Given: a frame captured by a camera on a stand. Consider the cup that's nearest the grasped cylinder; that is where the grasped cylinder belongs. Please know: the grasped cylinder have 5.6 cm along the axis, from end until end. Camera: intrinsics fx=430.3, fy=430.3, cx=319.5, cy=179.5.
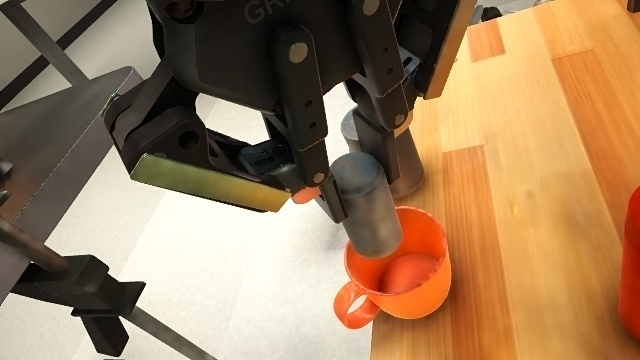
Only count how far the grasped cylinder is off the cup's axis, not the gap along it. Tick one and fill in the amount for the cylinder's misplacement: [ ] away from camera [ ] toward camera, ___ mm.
Away from camera, 3.6 mm
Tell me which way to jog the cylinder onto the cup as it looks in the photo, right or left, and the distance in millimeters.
Right, 4.9 millimeters
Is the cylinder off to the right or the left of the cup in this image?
The left
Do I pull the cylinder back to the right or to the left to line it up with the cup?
right
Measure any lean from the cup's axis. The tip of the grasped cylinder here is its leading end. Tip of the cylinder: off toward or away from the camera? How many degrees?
Away, 5°
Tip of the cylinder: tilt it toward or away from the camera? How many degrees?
Toward, 5°
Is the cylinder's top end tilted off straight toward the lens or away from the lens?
Toward the lens, 5 degrees.
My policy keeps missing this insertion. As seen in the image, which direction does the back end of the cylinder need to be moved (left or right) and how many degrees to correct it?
Left, 5 degrees
